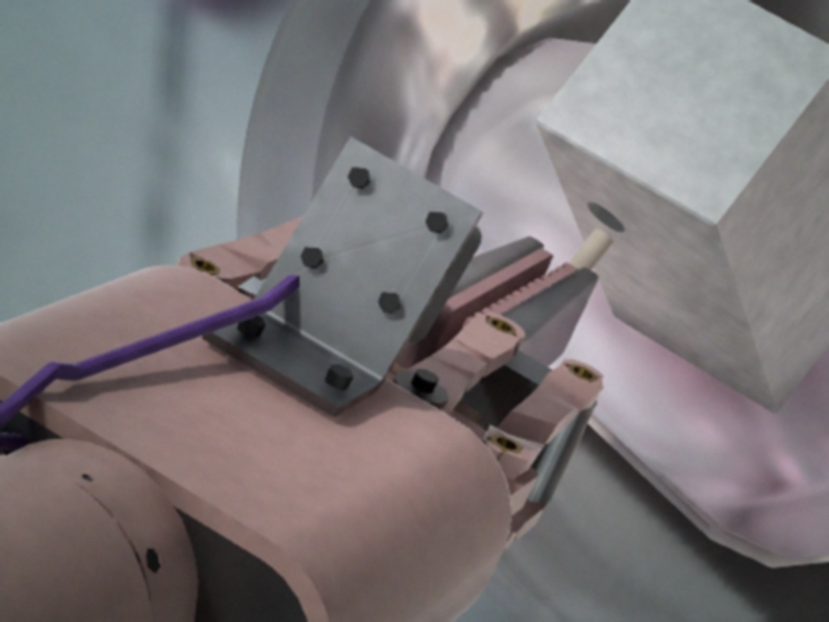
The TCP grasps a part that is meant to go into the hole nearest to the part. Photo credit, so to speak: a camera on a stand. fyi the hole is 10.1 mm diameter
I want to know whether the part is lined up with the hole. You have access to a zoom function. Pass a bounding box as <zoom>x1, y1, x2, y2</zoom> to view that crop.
<zoom>540, 150, 710, 320</zoom>
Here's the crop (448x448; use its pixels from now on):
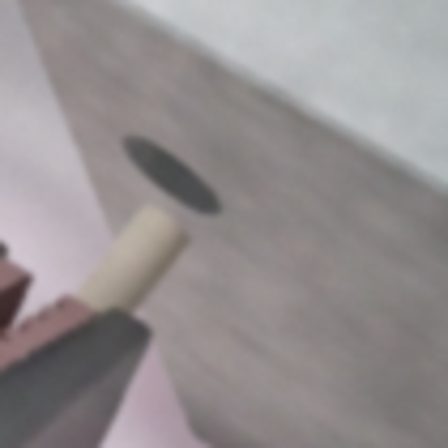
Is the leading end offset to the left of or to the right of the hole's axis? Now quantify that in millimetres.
Right, 2.2 mm
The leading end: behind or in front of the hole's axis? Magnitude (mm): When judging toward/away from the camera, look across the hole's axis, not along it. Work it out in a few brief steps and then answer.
Leading end at (167, 224), hole at (171, 175)
Gap along the axis ≈ 6.0 mm
Pushed straight in, it lands at (210, 168)
Its miss has a component of 29.5 px toward the viewer
Scale that way ≈ 3.42 px/mm
Offset = 29.5 / 3.42 = 8.6 mm
So: In front, 8.6 mm
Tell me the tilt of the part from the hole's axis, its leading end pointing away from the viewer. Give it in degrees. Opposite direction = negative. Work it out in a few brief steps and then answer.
Leading end at (167, 224)
10 mm back along its center line: (93, 317)
If it were straight, that would be at (94, 317)
The difference has a component of 0.2 px away from the viewer
At about 3.21 px/mm, that's 0.2 / 3.21 = 0.1 mm
Its rear end leans asin(0.1 / 10) = 1° that way, so its leading end points toward the viewer
So: -1
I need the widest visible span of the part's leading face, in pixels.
59 px
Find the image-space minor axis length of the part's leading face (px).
16 px
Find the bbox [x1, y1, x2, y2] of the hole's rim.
[122, 135, 221, 215]
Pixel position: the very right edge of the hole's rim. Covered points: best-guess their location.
(220, 213)
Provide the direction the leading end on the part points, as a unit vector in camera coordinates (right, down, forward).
[0.61, -0.76, 0.22]
